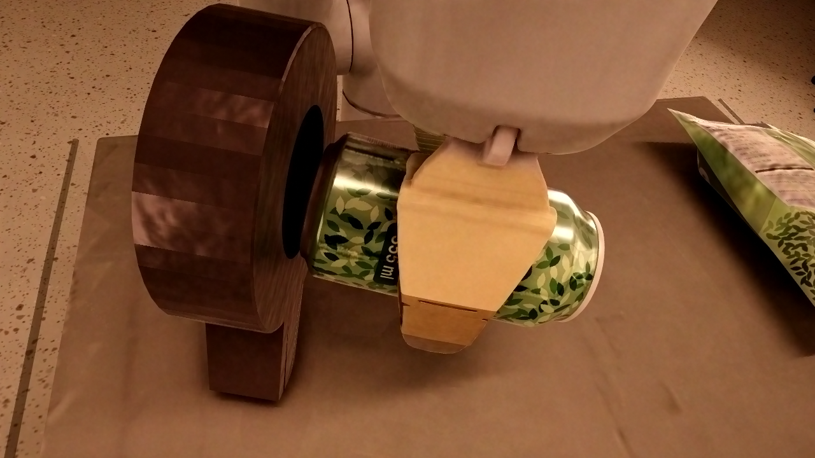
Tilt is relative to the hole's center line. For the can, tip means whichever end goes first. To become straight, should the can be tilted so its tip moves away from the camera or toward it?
It should be tilted so its tip moves away from the camera.

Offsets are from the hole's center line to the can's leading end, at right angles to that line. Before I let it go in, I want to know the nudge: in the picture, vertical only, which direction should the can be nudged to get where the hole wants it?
Up

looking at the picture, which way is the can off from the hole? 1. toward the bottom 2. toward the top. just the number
1

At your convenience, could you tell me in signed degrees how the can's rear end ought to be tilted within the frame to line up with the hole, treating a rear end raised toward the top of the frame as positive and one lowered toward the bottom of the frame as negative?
+4°

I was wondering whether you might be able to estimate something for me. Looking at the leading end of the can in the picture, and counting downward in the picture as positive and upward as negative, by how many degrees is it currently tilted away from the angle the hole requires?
-4°
